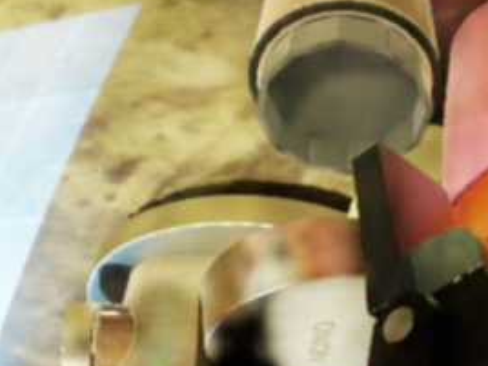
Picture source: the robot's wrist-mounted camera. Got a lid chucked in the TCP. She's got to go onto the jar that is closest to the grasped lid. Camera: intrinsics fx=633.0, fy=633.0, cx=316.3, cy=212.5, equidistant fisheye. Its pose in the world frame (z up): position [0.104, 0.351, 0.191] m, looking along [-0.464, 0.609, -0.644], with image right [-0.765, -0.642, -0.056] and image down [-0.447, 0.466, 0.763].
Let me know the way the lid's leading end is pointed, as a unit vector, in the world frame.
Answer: [0.18, 0.12, -0.98]

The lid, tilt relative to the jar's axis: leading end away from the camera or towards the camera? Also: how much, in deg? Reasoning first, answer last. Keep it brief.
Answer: If it were straight, the lid would be seen about 56° from end-on
It's seen about 58° from end-on
Its rear end leans 58 - 56 = 2° away from the camera, so its leading end points towards the camera
So: towards, 2 degrees

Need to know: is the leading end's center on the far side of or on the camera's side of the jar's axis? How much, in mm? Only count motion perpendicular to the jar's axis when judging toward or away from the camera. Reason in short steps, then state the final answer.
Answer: Leading end at (310, 284), jar at (343, 113)
Gap along the axis ≈ 32.0 mm
Pushed straight on, it lands at (319, 168)
Its miss has a component of 57.1 px away from the camera
Scale that way ≈ 3.29 px/mm
Offset = 57.1 / 3.29 = 17.4 mm
So: far side, 17.4 mm

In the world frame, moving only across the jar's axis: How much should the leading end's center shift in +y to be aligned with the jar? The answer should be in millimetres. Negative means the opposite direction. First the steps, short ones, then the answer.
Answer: Move right ≈ 4.6 mm, along [-0.78, -0.62, 0.00]
Move away from the camera ≈ -17.4 mm, along [-0.62, 0.78, 0.00]
y: 4.6 × -0.62 + -17.4 × 0.78 = -16.4 mm
So: -16.4

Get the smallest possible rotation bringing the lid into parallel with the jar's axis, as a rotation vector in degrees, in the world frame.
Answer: [-7, 10, 0]

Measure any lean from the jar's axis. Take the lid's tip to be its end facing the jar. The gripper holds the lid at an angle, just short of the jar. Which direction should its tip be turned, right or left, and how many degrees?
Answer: Right, 12 degrees

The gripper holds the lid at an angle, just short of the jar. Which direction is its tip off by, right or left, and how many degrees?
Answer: Left, 12 degrees

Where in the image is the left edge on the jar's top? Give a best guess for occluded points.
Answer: (254, 108)

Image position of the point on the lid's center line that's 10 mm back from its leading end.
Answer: (318, 328)

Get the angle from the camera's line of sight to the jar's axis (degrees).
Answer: 41 degrees

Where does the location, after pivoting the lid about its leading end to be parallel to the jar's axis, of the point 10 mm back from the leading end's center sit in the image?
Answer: (307, 328)

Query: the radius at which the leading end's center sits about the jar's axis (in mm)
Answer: 18.0 mm
